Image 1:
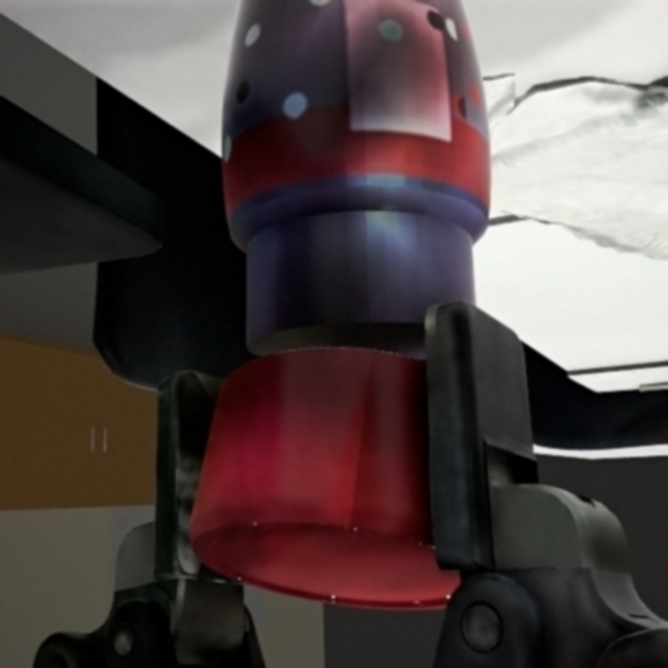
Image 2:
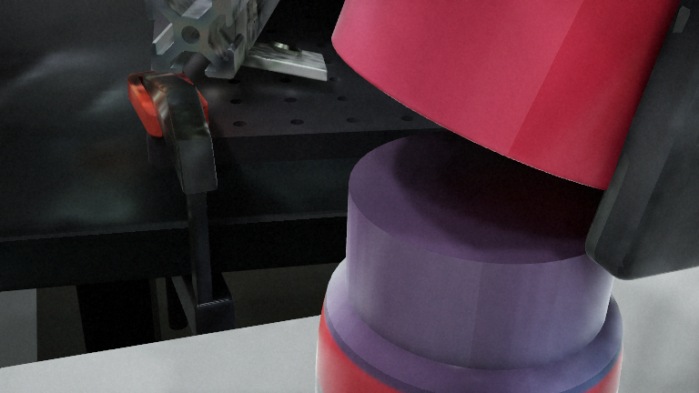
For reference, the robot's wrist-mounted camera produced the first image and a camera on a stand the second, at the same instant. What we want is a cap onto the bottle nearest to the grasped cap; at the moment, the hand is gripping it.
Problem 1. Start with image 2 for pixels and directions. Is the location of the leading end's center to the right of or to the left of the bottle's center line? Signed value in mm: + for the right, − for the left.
0
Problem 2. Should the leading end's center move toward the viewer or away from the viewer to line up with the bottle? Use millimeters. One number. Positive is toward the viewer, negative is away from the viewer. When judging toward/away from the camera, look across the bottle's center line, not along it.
1
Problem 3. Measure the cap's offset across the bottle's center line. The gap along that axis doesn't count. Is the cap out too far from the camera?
Yes
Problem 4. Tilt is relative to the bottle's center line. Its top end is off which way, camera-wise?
Away from the camera.
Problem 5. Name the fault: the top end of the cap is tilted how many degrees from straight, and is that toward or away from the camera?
10.7 degrees away from the camera
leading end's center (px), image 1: (359, 418)
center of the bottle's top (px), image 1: (362, 347)
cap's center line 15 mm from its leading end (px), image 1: (349, 500)
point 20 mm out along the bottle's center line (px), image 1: (367, 459)
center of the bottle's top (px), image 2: (486, 186)
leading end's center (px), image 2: (496, 106)
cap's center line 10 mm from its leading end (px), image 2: (526, 42)
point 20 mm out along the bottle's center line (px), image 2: (502, 62)
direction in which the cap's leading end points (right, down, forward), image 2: [-0.36, 0.86, 0.36]
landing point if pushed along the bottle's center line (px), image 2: (486, 183)
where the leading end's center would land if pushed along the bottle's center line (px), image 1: (356, 347)
